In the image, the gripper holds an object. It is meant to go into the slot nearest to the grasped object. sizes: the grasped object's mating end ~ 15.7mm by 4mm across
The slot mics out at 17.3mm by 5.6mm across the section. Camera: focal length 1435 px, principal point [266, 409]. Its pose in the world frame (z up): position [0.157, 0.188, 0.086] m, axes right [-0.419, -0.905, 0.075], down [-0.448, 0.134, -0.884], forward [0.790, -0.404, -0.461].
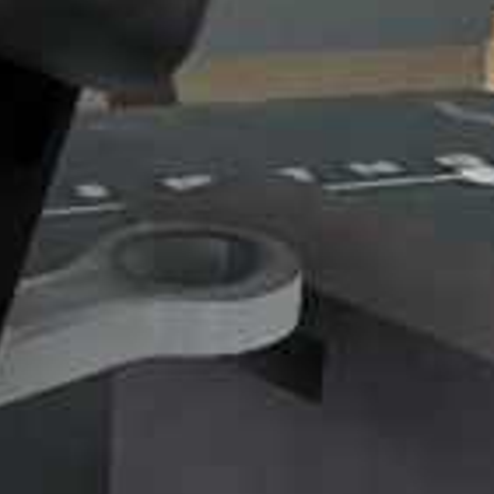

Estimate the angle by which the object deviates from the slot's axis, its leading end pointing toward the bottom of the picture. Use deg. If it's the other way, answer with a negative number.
+2
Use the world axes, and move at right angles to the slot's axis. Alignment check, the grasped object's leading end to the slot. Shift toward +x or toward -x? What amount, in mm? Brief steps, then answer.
Move toward the bottom of the picture ≈ 4.9 mm, along [-0.51, -0.23, -0.83]
Move away from the viewer ≈ 7.8 mm, along [0.76, 0.34, -0.56]
x: 4.9 × -0.51 + 7.8 × 0.76 = 3.4 mm
Final answer: +x, 3.4 mm
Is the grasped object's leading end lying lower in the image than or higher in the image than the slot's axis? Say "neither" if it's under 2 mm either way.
higher
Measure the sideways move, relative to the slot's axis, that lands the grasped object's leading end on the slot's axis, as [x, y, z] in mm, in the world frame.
[3.5, 1.6, -8.4]
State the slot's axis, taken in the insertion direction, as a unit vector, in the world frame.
[0.41, -0.91, 0.00]
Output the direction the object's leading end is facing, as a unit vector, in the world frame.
[0.35, -0.94, 0.00]
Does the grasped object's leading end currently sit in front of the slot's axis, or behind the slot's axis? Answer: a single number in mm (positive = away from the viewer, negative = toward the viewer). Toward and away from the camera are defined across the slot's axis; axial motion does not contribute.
-7.8
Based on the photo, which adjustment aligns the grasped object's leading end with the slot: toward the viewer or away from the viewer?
away
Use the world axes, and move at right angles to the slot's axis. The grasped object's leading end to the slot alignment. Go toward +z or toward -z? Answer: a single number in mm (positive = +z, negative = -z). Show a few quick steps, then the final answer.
Move toward the bottom of the picture ≈ 4.9 mm, along [-0.51, -0.23, -0.83]
Move away from the viewer ≈ 7.8 mm, along [0.76, 0.34, -0.56]
z: 4.9 × -0.83 + 7.8 × -0.56 = -8.4 mm
Final answer: -8.4
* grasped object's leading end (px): [270, 263]
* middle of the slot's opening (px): [241, 339]
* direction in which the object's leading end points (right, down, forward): [0.70, -0.28, 0.66]
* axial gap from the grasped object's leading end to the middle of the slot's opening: 1.8 mm
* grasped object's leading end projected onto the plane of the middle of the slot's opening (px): [284, 257]
